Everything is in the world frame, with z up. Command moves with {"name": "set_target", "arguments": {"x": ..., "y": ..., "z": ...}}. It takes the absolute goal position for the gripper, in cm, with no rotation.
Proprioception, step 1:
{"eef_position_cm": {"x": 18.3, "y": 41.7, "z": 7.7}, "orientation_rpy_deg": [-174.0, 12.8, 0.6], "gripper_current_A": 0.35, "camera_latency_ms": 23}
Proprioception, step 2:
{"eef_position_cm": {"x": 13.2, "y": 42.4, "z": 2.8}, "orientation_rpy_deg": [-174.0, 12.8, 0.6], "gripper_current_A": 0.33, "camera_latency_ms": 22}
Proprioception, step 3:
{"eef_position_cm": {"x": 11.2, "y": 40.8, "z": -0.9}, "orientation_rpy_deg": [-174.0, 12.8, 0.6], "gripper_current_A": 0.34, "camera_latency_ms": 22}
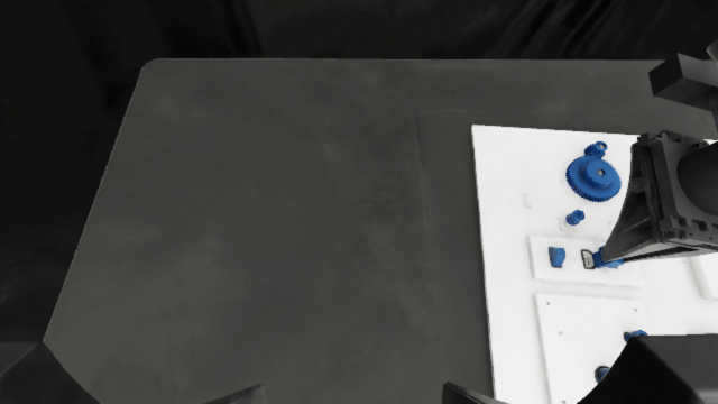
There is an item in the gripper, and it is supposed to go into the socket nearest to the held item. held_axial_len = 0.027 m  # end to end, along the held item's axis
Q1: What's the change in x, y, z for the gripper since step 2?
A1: {"x": -2.0, "y": -1.6, "z": -3.7}
